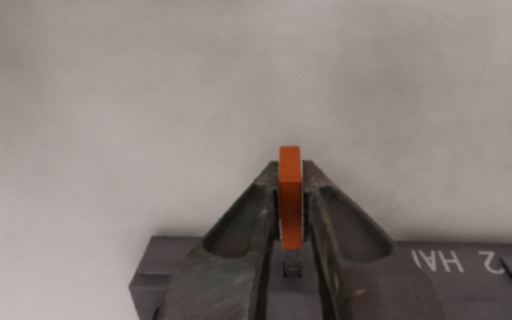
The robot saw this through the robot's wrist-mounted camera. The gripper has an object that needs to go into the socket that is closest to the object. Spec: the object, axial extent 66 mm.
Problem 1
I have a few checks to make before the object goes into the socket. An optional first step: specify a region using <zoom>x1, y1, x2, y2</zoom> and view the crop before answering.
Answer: <zoom>240, 220, 340, 320</zoom>
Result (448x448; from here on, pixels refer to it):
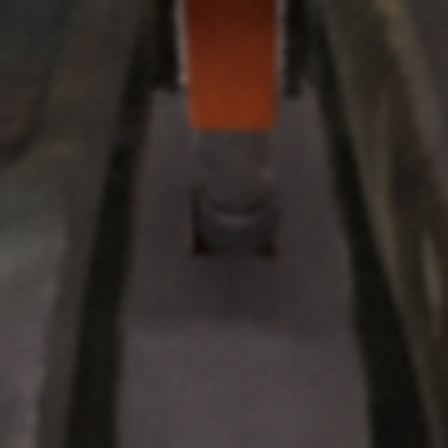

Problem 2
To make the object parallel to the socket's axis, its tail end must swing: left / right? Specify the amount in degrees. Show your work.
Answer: Leading end at (236, 226)
30 mm back along its center line: (231, 37)
If it were straight, that would be at (237, 3)
The difference has a component of 5.4 px left
At about 10.75 px/mm, that's 5.4 / 10.75 = 0.5 mm
Its tail end leans asin(0.5 / 30) = 1° that way, so its leading end points right
Final answer: 1° right

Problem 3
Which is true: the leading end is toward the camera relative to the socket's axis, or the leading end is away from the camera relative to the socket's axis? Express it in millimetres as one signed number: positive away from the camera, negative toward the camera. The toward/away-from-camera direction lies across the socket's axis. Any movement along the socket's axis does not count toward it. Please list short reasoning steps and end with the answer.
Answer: Leading end at (236, 226), socket at (233, 221)
Gap along the axis ≈ 3.7 mm
Pushed straight in, it lands at (236, 251)
Its miss has a component of 30.0 px toward the camera
Scale that way ≈ 7.3 px/mm
Offset = 30.0 / 7.3 = 4.1 mm
Final answer: -4.1

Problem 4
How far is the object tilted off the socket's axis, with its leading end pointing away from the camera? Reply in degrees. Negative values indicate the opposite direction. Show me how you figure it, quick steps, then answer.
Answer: If it were straight, the object would be seen about 42° from end-on
It's seen about 34° from end-on
Its tail end leans 42 - 34 = 8° toward the camera, so its leading end points away from the camera
Final answer: 8
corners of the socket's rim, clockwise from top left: (190, 187), (276, 189), (278, 257), (188, 255)
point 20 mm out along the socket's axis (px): (233, 82)
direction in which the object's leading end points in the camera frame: [0.08, 0.77, 0.63]
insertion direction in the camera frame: [0.05, 0.86, 0.51]
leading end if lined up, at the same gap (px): (233, 196)
